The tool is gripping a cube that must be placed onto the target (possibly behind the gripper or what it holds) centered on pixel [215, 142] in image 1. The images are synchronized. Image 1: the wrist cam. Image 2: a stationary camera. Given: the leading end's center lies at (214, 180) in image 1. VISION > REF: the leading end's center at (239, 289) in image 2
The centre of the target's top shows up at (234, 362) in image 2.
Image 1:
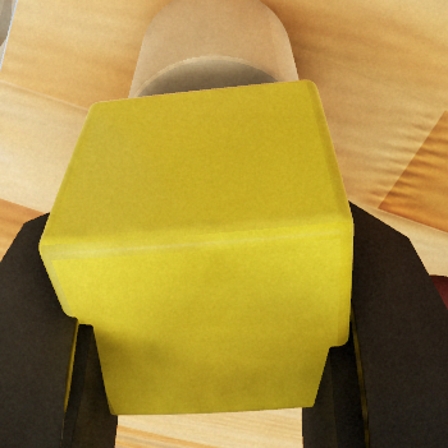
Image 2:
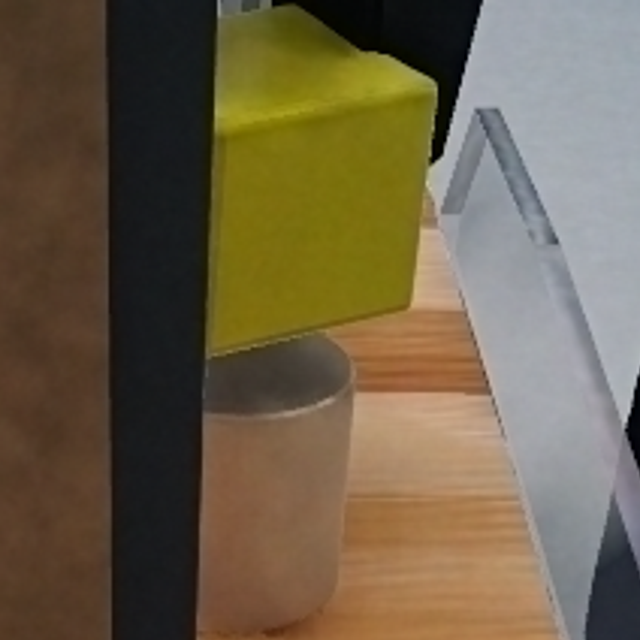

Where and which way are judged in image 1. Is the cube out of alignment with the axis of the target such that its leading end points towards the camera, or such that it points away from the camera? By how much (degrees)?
1 degree away
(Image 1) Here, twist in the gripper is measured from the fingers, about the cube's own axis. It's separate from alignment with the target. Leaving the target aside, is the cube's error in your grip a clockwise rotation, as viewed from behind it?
No
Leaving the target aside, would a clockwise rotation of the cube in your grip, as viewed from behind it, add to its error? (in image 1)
No
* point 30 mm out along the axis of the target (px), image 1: (213, 290)
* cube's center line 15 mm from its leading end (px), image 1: (212, 254)
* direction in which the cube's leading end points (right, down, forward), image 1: [0.06, -0.56, 0.83]
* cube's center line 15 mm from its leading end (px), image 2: (248, 171)
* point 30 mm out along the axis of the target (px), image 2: (249, 126)
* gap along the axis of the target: 9.6 mm
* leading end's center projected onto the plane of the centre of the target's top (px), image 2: (234, 362)
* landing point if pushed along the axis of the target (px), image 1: (215, 142)
